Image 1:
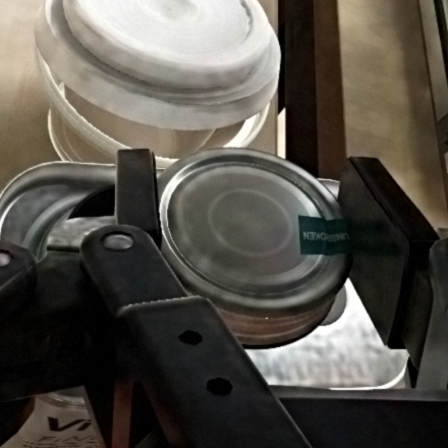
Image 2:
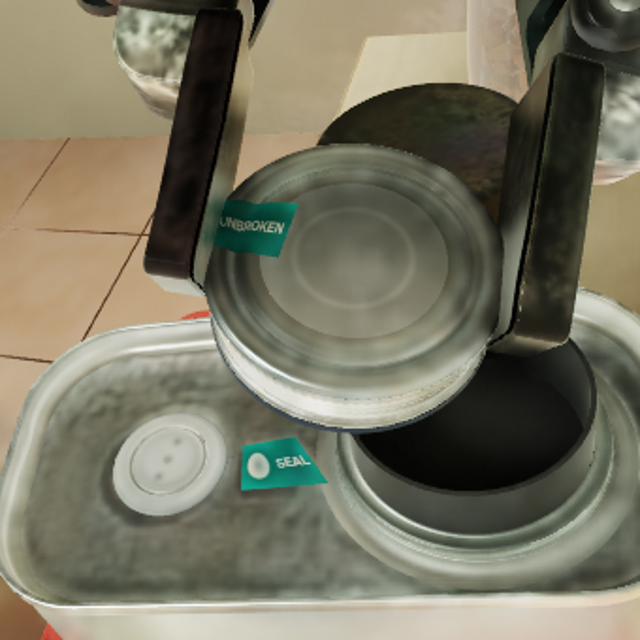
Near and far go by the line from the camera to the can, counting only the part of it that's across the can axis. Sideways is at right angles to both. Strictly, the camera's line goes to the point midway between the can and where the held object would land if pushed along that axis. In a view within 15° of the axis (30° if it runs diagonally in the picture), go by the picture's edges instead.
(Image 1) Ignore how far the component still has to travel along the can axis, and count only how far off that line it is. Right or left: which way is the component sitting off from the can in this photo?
right
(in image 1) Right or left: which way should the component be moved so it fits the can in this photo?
left
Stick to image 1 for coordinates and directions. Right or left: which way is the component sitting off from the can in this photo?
right
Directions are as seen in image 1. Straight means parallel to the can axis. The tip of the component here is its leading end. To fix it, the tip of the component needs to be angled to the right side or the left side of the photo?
It needs to be angled to the left side.
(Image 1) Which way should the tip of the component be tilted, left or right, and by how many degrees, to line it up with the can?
Left, 16.5 degrees
